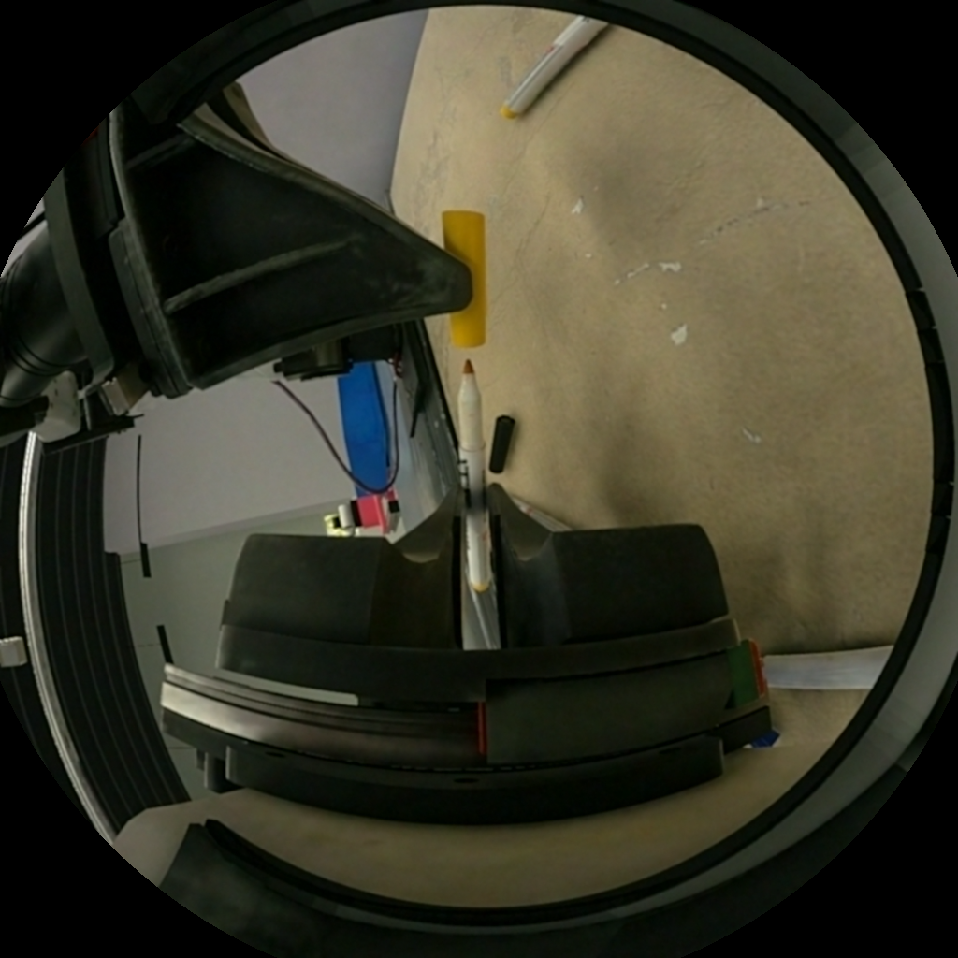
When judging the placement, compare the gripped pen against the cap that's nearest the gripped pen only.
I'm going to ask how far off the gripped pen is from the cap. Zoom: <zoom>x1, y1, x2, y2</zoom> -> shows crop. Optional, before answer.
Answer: <zoom>400, 300, 530, 430</zoom>
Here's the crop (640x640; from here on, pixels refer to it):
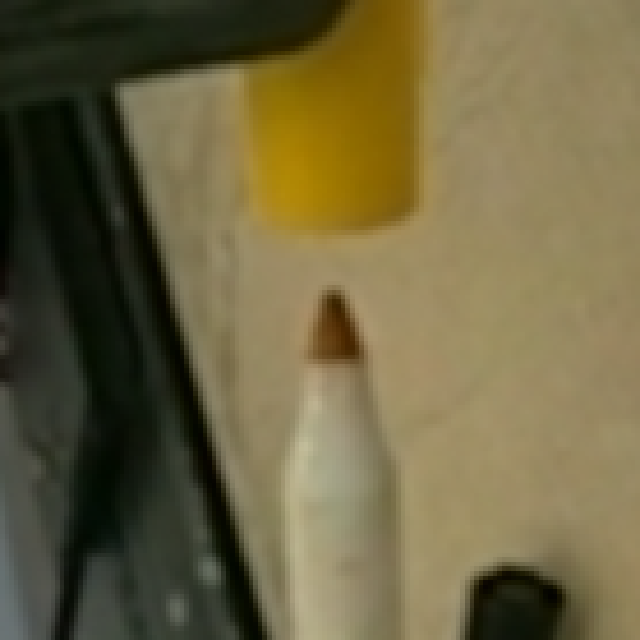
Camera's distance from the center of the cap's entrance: 11.5 cm
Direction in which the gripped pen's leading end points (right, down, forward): [-0.03, -0.73, -0.68]

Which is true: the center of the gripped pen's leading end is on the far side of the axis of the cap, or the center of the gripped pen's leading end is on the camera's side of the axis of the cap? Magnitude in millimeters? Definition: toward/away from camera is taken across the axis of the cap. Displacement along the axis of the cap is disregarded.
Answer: Camera's side, 2.3 mm
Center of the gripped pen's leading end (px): (333,290)
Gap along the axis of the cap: 4.9 mm
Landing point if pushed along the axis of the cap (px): (329,219)
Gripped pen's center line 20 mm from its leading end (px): (347,551)
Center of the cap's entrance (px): (338,206)
